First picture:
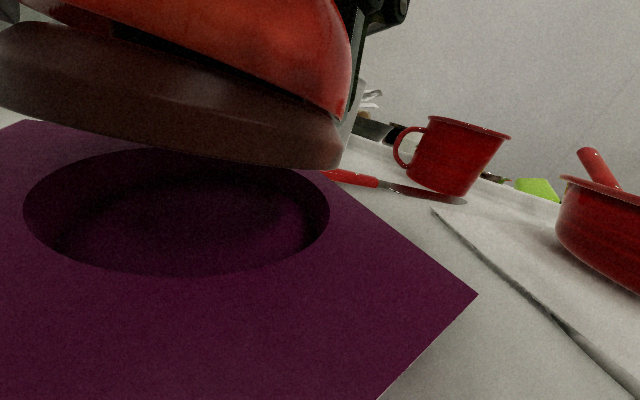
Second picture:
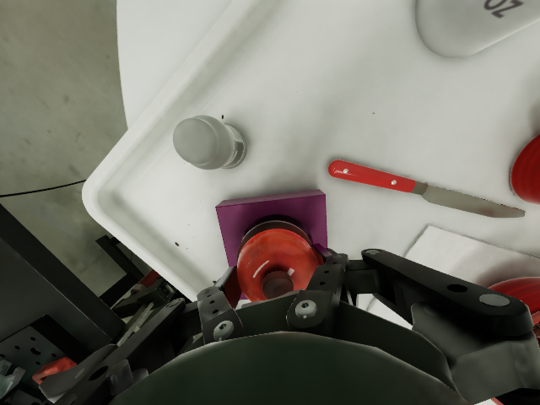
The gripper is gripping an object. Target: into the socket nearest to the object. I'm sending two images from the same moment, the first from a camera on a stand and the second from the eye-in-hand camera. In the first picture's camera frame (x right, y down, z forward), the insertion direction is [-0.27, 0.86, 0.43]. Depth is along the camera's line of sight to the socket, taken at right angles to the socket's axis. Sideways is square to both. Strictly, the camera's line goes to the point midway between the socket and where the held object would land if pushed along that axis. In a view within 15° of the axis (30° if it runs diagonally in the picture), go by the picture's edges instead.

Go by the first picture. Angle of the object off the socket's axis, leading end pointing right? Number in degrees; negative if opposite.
-3
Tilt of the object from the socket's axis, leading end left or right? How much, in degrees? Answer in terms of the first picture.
3 degrees left
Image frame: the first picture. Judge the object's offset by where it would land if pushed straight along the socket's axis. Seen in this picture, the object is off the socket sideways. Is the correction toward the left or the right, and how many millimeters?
Toward the right, 1 mm
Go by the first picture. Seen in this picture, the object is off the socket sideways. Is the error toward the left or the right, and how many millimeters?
Toward the left, 1 mm
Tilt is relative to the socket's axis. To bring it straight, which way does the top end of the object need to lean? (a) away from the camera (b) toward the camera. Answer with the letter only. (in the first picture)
b
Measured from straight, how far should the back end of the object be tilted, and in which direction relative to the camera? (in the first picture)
9°, toward the camera
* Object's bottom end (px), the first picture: [221, 136]
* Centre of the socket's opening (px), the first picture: [222, 184]
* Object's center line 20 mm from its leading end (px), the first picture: [229, 60]
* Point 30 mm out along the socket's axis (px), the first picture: [228, 84]
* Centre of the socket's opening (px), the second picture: [276, 248]
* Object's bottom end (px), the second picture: [275, 257]
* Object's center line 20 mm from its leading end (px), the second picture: [276, 268]
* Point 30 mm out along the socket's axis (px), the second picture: [276, 267]
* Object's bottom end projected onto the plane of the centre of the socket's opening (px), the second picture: [276, 248]
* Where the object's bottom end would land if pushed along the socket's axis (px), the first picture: [219, 184]
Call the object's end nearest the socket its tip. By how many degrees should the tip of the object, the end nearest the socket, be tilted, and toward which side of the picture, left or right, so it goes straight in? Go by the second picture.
3° to the right
